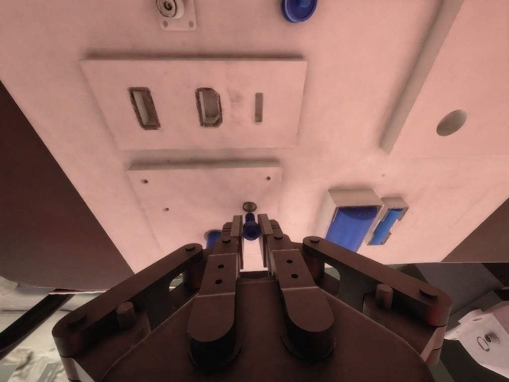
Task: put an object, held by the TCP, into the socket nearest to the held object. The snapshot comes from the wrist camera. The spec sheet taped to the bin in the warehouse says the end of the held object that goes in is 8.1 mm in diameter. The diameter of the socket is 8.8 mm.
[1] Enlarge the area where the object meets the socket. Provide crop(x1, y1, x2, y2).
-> crop(190, 170, 290, 270)
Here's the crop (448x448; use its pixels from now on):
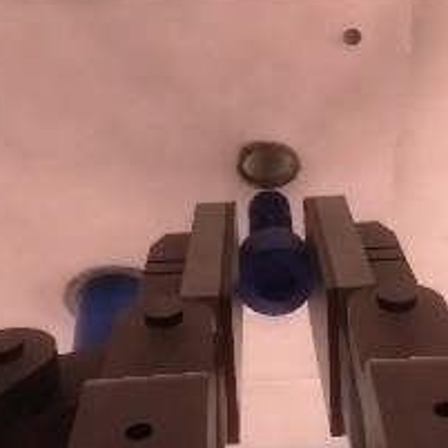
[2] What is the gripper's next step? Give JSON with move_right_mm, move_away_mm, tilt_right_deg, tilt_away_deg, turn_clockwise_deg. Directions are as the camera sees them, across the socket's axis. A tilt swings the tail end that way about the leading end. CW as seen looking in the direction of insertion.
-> {"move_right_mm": 0.1, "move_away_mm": -8.8, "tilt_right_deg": 0, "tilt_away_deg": 21, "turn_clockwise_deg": 0}
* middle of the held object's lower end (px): (269, 209)
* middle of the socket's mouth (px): (267, 165)
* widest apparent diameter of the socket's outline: 47 px
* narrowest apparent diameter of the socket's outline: 34 px
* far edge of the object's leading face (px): (270, 228)
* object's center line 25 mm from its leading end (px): (274, 274)
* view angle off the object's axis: 25°
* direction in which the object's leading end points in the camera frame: [-0.05, -0.31, 0.95]
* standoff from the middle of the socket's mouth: 0.28 cm
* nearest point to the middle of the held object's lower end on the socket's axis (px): (267, 176)
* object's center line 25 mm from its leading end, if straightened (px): (275, 316)
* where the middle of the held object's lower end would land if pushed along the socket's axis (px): (268, 198)
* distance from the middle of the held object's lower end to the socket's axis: 0.88 cm
